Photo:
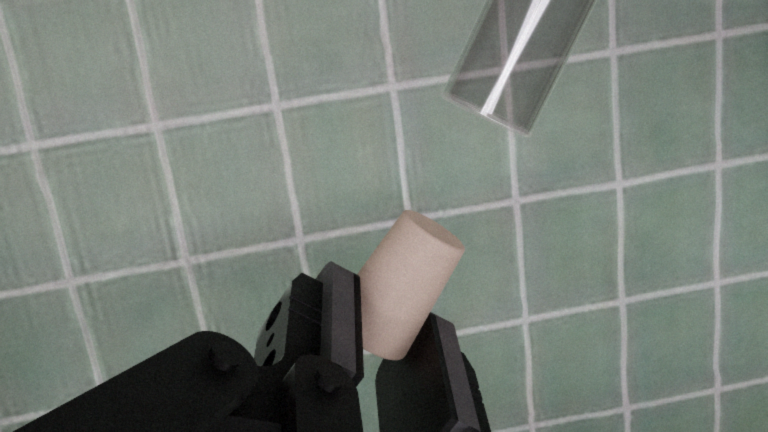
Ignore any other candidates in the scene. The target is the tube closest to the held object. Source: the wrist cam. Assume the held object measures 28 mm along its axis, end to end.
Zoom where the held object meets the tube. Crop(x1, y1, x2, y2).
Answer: crop(250, 10, 660, 420)
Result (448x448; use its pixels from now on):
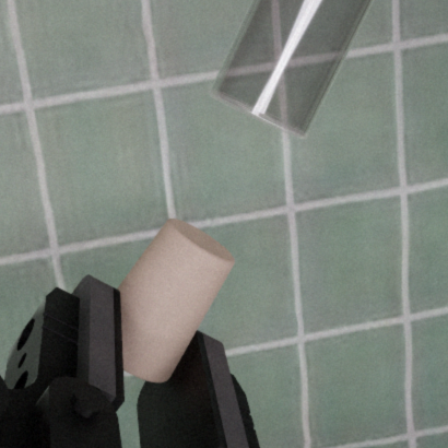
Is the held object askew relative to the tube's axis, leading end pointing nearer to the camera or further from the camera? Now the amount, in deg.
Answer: 0°
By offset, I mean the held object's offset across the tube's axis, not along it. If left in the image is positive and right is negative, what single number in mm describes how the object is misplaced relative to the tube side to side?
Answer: -0.8 mm
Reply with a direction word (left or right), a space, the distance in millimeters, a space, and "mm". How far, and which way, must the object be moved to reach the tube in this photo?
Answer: left 0.8 mm
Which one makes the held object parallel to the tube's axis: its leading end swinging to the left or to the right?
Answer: left
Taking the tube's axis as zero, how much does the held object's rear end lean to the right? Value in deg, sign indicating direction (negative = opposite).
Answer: -7
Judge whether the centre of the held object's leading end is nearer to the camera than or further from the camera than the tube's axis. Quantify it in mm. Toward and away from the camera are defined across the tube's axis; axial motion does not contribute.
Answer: Unclear from this view: somewhere between 3.0 mm nearer and 17.0 mm further. A closer look or another angle would help.
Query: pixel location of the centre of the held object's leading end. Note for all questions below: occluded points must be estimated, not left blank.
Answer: [202, 239]
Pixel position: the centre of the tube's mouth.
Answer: [256, 117]
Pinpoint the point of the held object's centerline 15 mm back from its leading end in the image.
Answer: [161, 302]
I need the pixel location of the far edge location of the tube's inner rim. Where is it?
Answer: [257, 115]
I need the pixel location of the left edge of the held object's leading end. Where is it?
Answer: [168, 217]
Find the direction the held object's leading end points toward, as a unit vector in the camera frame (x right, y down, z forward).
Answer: [0.52, -0.83, -0.21]
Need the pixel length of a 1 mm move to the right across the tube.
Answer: 5.5
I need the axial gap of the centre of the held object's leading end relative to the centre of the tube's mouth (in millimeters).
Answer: 25.5
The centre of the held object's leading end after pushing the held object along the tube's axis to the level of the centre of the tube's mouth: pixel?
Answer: [260, 118]
